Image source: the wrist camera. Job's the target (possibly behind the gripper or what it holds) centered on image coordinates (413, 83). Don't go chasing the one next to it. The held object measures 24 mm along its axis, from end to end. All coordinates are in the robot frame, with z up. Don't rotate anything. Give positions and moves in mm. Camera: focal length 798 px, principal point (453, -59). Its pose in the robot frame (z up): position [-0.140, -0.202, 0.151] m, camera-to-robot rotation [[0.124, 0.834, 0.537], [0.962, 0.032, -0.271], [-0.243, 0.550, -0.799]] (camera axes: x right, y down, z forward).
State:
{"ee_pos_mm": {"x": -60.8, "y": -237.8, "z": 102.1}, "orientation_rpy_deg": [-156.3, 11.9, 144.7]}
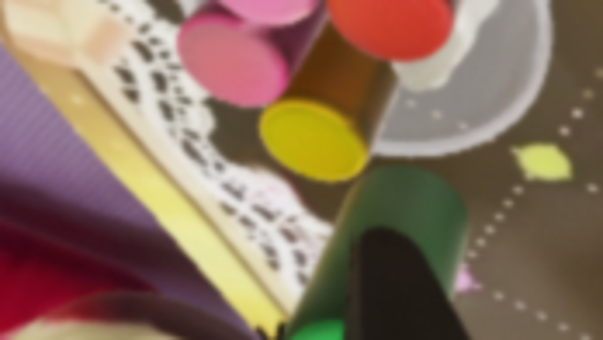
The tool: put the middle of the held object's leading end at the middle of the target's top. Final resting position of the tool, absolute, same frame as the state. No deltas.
{"x": -69.8, "y": -240.2, "z": 86.9}
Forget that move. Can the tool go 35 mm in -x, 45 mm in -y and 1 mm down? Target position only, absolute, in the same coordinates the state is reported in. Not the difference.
{"x": -95.8, "y": -282.8, "z": 101.1}
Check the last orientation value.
[-156.3, 11.9, 144.7]
